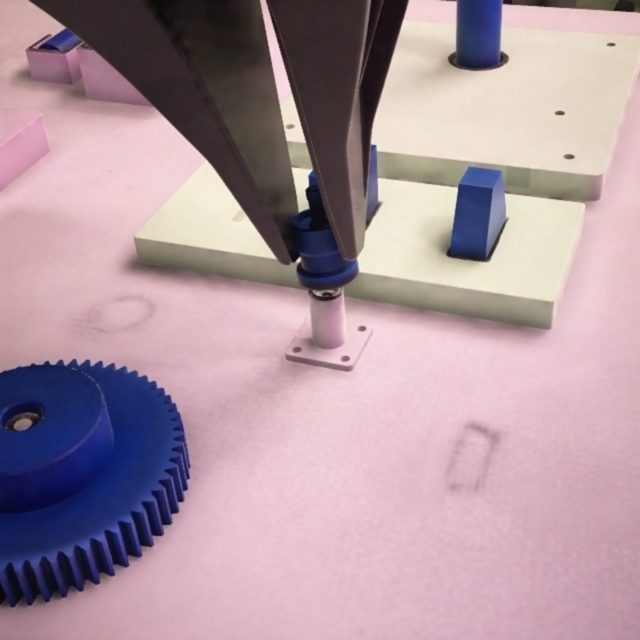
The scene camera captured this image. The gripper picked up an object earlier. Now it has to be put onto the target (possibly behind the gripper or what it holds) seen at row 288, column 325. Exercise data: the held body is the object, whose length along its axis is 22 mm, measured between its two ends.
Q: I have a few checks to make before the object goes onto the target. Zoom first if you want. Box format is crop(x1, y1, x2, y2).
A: crop(250, 160, 440, 350)
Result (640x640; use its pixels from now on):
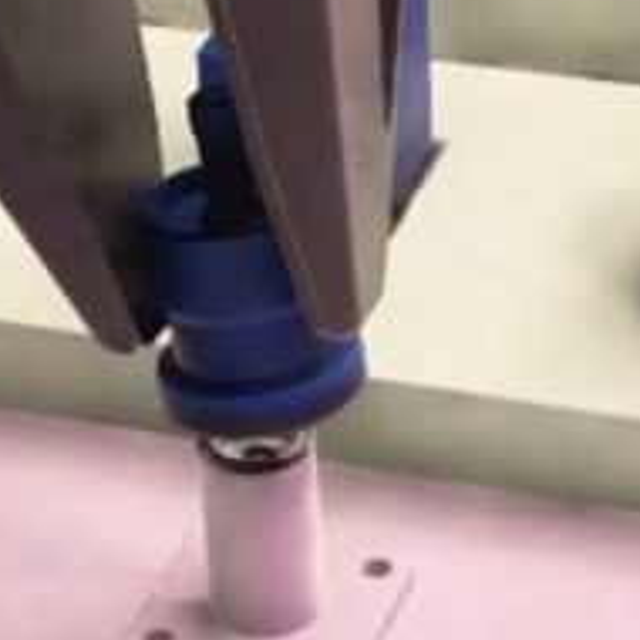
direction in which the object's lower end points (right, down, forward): [0.16, 0.86, 0.48]
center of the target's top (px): (255, 434)
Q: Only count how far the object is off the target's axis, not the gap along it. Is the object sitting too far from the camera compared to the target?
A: No
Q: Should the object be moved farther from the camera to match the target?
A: Yes
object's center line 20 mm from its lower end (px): (217, 121)
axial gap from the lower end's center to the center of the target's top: 6.5 mm
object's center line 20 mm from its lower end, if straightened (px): (245, 136)
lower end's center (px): (264, 392)
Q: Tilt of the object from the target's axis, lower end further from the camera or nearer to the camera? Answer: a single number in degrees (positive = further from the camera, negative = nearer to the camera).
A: -7.6
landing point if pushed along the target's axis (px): (270, 470)
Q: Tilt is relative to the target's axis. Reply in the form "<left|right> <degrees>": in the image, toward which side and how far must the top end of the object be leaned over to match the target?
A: right 5.1
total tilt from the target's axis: 9.1°
